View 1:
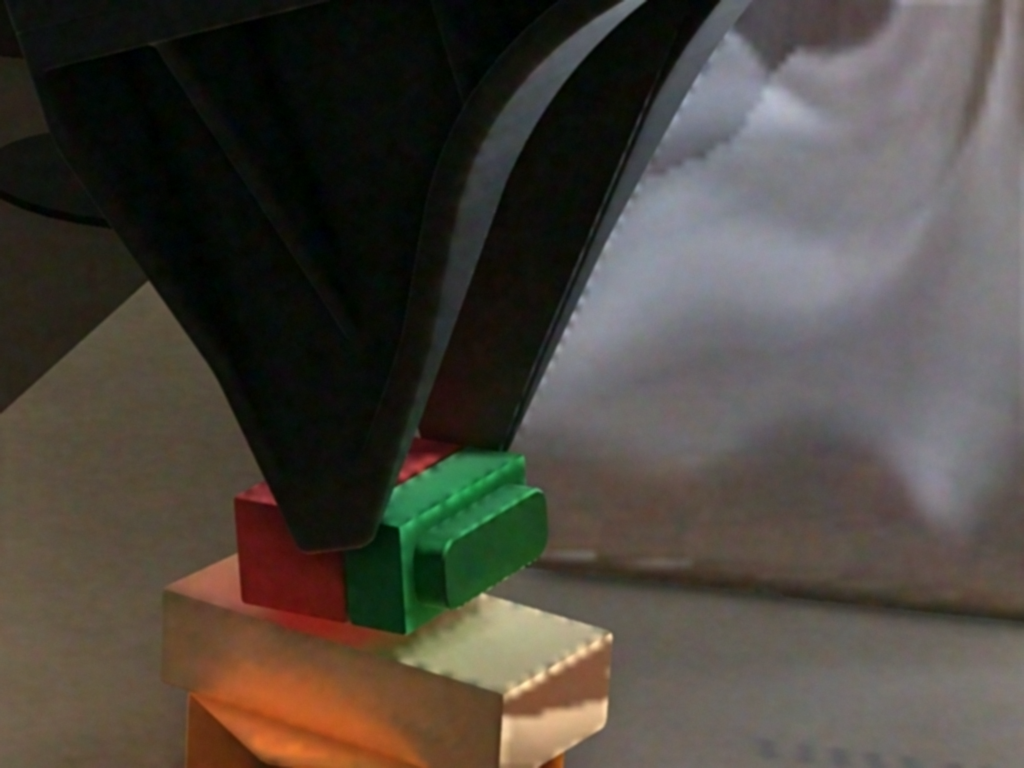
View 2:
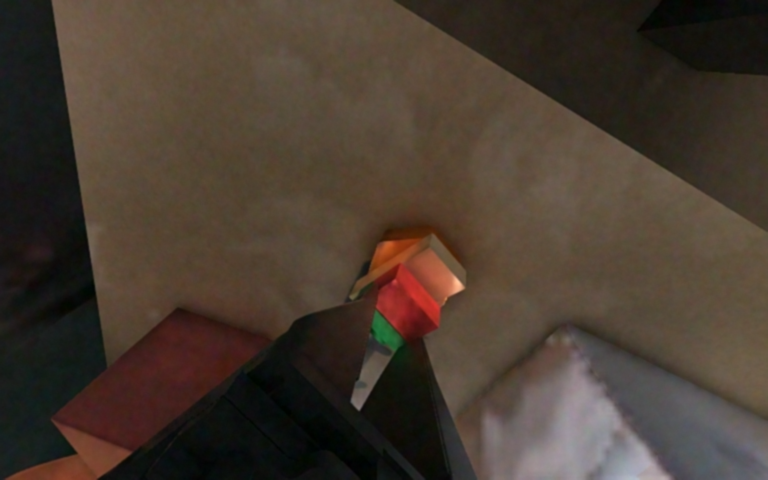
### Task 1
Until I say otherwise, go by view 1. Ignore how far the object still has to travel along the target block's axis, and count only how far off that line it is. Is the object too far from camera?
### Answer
No
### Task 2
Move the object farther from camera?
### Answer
Yes
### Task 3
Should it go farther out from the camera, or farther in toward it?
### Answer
Farther out from the camera, 0.9 mm.
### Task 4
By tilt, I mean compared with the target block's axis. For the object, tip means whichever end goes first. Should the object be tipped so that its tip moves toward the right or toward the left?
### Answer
Its tip should move toward the left.
